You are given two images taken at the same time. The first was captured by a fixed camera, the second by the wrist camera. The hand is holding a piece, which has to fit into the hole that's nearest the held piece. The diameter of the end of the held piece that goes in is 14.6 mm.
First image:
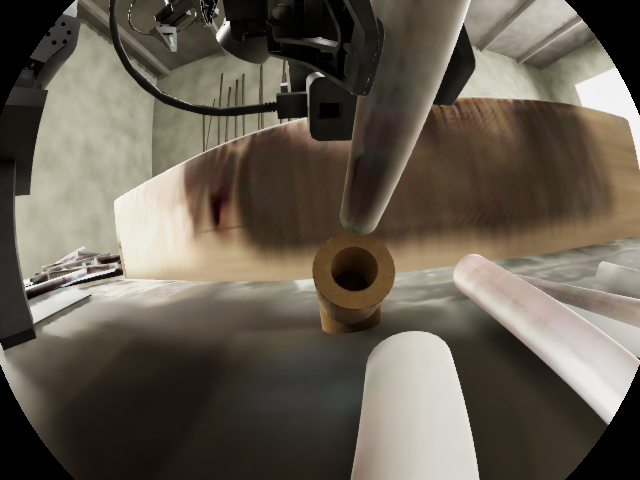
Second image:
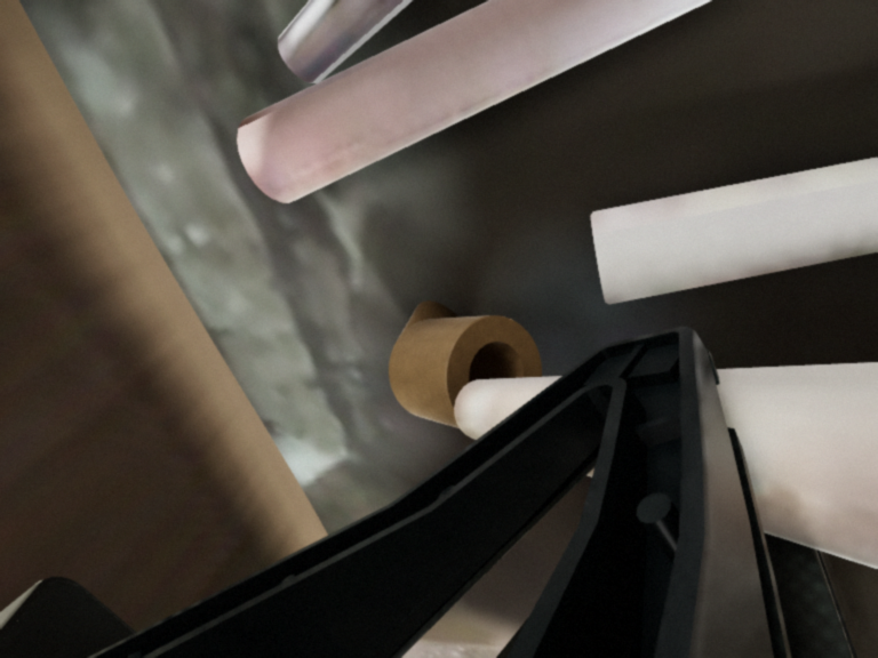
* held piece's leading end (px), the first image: (358, 220)
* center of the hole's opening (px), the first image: (354, 268)
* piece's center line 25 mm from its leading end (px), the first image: (375, 165)
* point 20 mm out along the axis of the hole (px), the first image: (360, 241)
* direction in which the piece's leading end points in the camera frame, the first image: [-0.07, 0.53, 0.84]
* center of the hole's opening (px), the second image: (497, 375)
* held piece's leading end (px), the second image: (479, 409)
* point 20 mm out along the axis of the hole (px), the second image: (553, 381)
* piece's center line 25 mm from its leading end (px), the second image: (547, 418)
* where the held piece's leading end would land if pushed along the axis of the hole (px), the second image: (455, 403)
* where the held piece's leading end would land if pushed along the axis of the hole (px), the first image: (355, 234)
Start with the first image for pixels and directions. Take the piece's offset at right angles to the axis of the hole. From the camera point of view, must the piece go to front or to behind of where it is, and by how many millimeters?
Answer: To front, 14 mm
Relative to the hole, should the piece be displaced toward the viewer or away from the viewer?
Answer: Toward the viewer
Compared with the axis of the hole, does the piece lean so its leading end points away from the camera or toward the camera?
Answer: toward
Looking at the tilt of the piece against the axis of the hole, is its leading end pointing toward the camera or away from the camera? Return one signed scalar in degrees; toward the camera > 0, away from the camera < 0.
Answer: +5
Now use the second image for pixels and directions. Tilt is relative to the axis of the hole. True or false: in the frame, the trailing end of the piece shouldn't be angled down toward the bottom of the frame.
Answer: False
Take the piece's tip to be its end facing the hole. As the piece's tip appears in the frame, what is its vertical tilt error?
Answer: Tip tilted down
